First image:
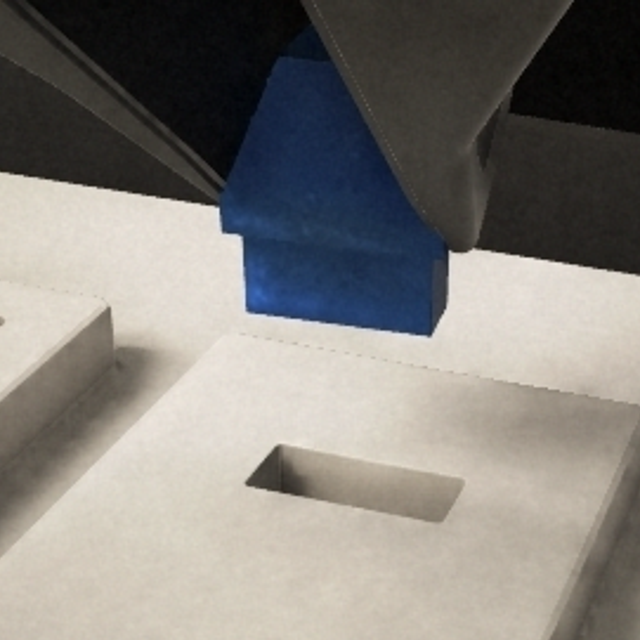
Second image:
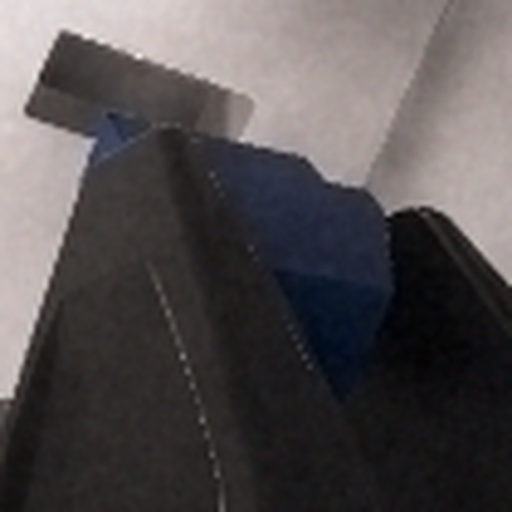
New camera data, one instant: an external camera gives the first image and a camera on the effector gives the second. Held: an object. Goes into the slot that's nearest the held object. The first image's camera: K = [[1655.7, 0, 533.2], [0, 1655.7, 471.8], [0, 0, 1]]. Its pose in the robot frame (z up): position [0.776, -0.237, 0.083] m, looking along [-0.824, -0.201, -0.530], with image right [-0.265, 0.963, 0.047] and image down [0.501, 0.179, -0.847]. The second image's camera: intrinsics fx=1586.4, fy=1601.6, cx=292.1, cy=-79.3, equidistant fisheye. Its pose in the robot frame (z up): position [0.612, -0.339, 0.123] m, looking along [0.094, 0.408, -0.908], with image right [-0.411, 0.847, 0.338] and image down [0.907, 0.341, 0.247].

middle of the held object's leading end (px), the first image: [347, 309]
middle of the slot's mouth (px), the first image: [356, 481]
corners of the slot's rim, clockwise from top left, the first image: [277, 442], [468, 478], [442, 522], [243, 484]
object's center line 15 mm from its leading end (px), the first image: [345, 160]
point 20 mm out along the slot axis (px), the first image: [354, 298]
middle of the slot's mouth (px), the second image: [143, 107]
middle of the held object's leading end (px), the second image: [194, 170]
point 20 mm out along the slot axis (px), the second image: [208, 197]
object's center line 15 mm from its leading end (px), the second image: [254, 259]
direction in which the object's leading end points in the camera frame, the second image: [-0.34, -0.29, 0.90]
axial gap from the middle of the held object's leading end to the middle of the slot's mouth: 18 mm
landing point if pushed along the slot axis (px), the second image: [137, 91]
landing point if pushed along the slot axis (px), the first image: [350, 472]
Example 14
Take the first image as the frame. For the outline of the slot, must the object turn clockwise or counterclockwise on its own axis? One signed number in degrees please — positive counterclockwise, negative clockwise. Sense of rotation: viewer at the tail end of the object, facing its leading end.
-5
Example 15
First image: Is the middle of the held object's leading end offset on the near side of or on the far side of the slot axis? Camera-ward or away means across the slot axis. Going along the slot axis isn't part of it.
far side
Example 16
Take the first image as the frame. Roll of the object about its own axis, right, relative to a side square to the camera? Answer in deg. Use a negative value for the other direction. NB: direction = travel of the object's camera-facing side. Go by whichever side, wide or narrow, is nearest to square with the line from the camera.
-16
